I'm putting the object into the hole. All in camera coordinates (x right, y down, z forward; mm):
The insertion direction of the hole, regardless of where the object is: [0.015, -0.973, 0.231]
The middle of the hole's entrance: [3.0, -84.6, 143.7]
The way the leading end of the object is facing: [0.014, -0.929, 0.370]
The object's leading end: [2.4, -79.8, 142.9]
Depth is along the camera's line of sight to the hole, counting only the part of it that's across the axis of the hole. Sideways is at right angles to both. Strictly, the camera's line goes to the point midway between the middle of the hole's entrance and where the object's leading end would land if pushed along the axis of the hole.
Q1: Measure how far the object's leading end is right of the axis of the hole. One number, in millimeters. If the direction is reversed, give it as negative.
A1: -0.6
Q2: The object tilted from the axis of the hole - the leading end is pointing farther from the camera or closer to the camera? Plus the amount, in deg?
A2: 8.4 degrees farther
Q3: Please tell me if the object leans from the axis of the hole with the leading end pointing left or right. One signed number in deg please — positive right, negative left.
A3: -0.1
